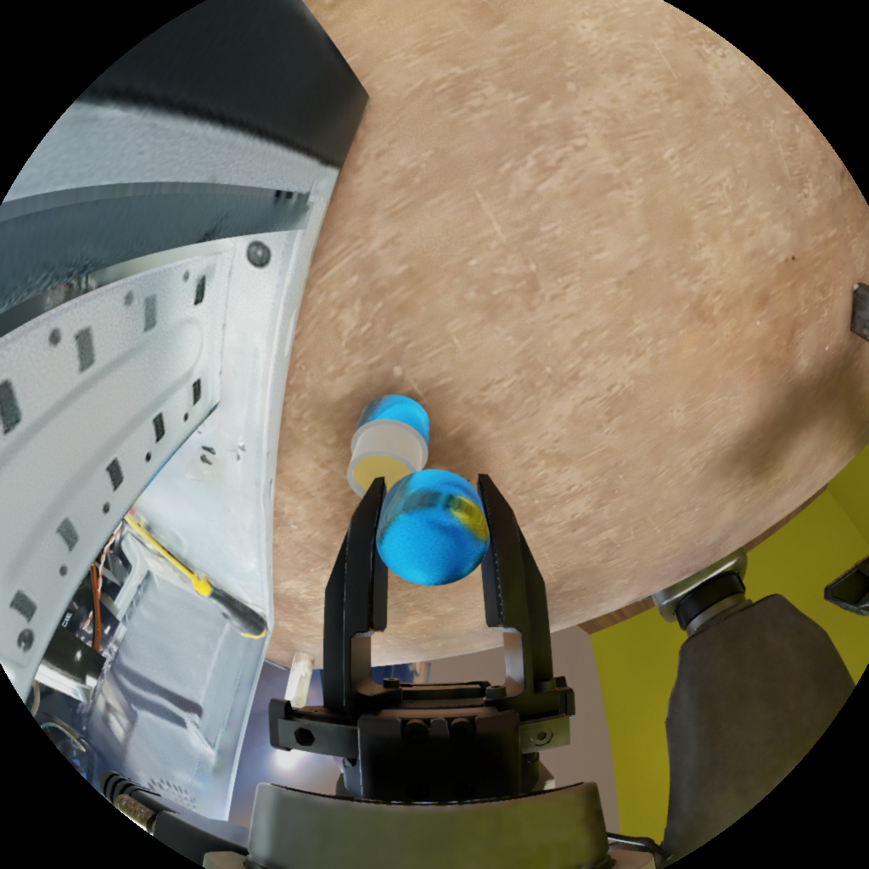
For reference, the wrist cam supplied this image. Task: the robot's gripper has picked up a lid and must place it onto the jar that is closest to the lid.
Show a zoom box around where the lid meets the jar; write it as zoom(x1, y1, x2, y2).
zoom(210, 370, 520, 680)
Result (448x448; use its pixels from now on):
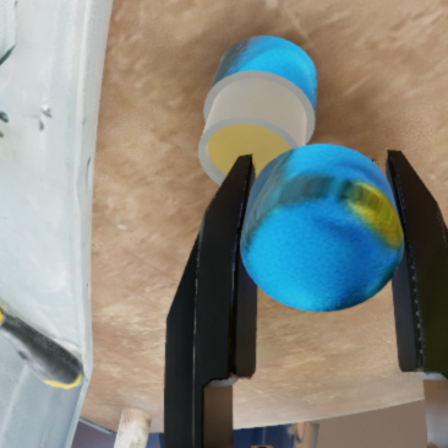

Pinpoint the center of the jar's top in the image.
[249, 159]

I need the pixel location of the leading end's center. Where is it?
[321, 207]

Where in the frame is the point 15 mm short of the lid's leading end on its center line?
[322, 246]

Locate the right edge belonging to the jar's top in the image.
[302, 166]

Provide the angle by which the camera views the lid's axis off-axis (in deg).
32.8 deg

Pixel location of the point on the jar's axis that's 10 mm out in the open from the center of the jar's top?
[243, 187]

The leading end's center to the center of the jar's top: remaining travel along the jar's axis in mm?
14.3 mm

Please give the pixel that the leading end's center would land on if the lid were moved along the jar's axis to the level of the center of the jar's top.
[323, 164]

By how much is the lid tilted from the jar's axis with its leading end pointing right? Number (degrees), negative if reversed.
-0.6

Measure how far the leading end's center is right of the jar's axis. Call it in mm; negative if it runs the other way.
18.6

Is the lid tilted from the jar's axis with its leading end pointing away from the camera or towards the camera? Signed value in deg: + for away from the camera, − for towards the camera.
15.2
